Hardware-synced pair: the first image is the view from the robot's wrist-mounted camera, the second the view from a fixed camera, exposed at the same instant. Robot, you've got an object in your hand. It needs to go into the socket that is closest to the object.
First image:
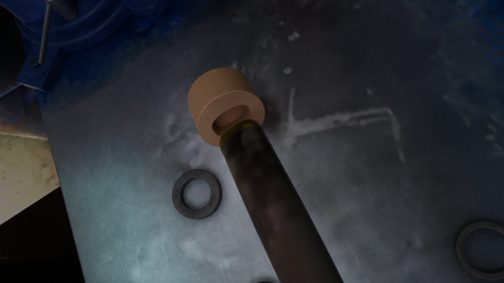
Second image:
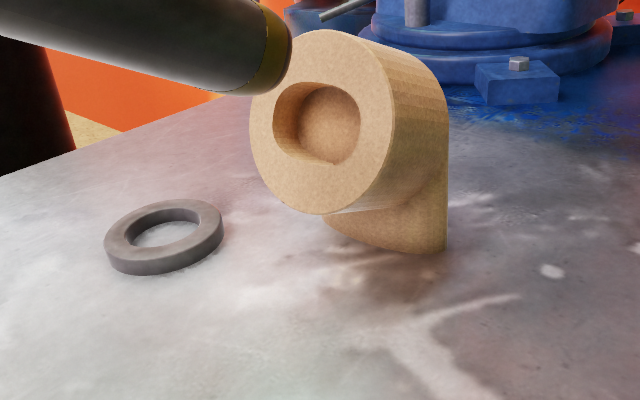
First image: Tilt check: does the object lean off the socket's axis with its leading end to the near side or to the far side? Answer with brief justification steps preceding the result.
If it were straight, the object would be seen about 44° from end-on
It's seen about 39° from end-on
Its rear end leans 44 - 39 = 5° to the near side, so its leading end points to the far side
Answer: Far side

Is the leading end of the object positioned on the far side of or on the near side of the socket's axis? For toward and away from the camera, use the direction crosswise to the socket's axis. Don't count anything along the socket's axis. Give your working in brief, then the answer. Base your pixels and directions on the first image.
The first image: leading end at (239, 133), socket at (232, 120)
The second image: leading end at (250, 54), socket at (313, 123)
Let g be the gap along the axis, d the offset away from the first image's camera, and s the offset to the right in the first image
s ≈ 0.2 mm
In the first image it looks 9.7 mm out along the axis: 0.67 g + 0.74 d = 9.7
In the second image it looks -14.6 mm across the axis (down is positive): 0.97 d + 0.23 s = -14.6
Solving: g = 31.2 mm, d = -15.1 mm
Answer: Near side

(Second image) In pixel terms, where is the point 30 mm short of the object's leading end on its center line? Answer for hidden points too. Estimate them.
(144, 16)

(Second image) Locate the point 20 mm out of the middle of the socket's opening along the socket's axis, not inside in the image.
(265, 118)

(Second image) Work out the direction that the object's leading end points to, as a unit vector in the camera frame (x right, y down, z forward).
[0.58, 0.04, 0.81]

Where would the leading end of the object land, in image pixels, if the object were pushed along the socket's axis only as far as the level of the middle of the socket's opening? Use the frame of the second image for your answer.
(328, 71)

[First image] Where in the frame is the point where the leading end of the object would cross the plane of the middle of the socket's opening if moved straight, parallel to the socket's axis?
(225, 106)
